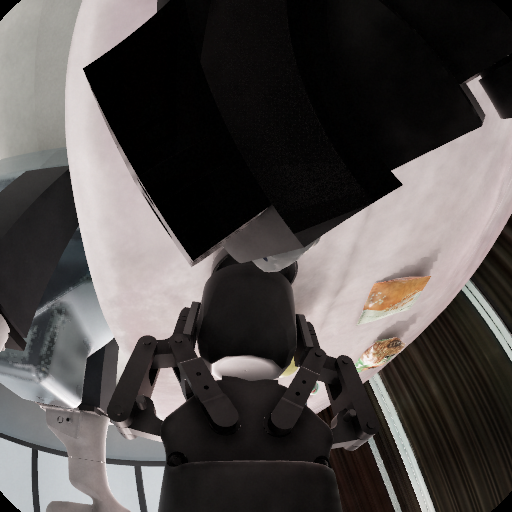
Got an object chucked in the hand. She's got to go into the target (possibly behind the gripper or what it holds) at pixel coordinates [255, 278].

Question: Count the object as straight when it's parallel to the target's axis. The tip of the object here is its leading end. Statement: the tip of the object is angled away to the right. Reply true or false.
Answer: true
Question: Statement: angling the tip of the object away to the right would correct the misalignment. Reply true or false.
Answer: false
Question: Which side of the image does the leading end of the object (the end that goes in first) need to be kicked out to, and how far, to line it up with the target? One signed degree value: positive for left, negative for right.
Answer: 12.0°
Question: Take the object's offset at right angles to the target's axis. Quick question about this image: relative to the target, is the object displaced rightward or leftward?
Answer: It's displaced leftward.
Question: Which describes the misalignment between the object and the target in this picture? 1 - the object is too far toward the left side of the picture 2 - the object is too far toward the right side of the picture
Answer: 1
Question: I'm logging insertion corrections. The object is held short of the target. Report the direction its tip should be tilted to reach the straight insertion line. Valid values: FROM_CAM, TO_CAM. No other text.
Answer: TO_CAM
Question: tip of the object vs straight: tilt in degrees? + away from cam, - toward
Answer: +7.4°
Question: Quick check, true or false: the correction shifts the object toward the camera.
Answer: False
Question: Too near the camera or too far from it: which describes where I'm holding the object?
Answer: Too near the camera.
